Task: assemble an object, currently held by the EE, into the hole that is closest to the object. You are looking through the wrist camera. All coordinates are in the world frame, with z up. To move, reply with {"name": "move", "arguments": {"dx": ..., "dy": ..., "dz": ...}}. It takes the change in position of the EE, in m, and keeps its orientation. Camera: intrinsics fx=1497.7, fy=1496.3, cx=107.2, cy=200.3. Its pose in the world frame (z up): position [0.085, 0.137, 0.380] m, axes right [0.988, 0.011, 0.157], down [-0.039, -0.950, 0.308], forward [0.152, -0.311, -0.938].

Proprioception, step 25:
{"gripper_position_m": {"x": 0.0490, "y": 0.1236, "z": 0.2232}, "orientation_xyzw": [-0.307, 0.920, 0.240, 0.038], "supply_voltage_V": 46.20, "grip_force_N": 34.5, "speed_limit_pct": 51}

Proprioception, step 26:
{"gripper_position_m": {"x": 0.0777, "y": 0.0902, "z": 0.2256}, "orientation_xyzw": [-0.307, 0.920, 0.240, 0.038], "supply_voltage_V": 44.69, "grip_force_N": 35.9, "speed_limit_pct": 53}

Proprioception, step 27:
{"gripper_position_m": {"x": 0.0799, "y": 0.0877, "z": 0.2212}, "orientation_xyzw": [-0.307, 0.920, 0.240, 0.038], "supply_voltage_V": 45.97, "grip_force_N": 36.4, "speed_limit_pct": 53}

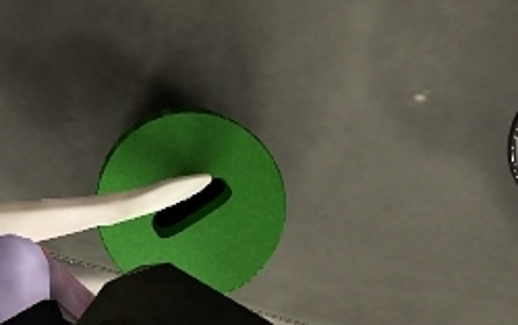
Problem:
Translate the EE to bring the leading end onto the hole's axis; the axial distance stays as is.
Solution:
{"name": "move", "arguments": {"dx": -0.0017, "dy": -0.0042, "dz": 0.0008}}

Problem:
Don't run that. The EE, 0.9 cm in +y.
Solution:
{"name": "move", "arguments": {"dx": 0.0000, "dy": 0.0090, "dz": 0.0000}}
